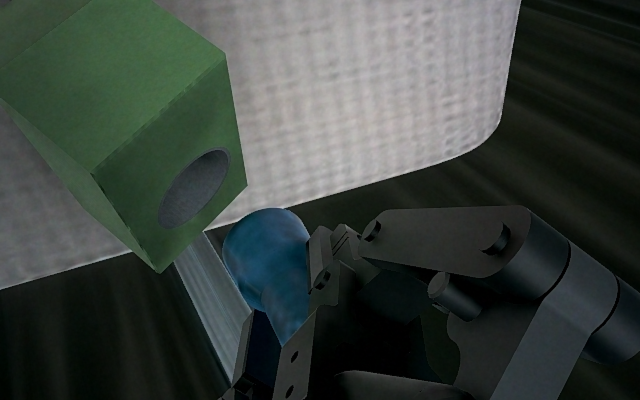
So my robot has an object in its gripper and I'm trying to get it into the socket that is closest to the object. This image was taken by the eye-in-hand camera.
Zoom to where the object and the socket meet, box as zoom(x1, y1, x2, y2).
zoom(130, 50, 480, 400)
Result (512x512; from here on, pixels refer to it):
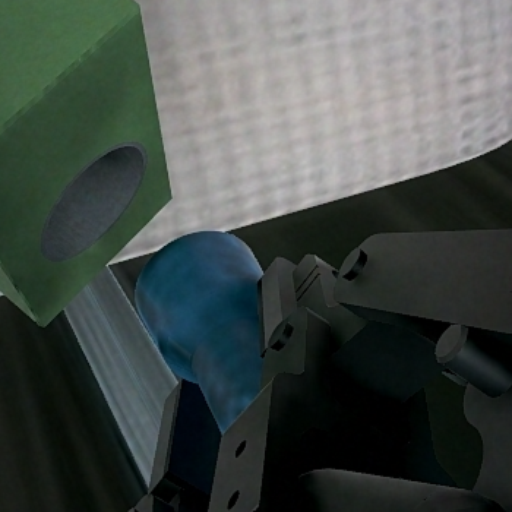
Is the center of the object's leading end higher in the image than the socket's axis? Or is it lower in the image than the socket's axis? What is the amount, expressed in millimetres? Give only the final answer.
lower, 0.1 mm
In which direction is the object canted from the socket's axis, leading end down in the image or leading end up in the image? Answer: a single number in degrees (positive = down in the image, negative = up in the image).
-14
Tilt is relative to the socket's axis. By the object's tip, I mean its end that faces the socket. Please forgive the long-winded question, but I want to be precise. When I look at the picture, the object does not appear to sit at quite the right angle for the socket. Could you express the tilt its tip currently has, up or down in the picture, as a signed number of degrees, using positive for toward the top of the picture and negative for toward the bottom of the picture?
+14°
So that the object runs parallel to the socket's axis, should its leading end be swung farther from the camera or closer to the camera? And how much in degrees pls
closer, 36°
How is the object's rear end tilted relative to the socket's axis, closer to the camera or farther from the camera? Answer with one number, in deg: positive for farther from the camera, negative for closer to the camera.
-36
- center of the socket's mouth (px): (96, 202)
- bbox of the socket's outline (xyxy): [45, 146, 143, 256]
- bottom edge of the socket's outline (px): (51, 255)
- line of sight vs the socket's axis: 66°
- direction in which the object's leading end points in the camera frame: [-0.38, -0.52, 0.76]
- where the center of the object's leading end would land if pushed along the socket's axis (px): (95, 202)
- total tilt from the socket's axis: 38°
